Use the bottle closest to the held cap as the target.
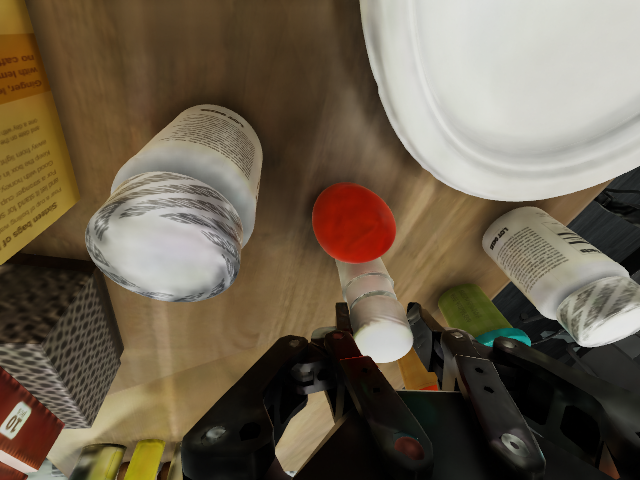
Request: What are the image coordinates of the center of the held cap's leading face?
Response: x=376, y=316
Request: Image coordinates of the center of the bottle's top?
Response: x=373, y=306
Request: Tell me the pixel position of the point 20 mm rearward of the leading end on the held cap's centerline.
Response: x=383, y=344
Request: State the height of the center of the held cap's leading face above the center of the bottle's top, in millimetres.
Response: 6 mm
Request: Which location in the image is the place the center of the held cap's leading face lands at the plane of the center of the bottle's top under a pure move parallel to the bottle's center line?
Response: x=373, y=308
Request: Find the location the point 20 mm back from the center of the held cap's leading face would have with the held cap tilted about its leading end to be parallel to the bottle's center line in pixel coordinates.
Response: x=386, y=348
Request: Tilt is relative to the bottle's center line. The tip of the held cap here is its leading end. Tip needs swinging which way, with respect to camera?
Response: Toward the camera.
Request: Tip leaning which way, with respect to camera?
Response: Away from the camera.
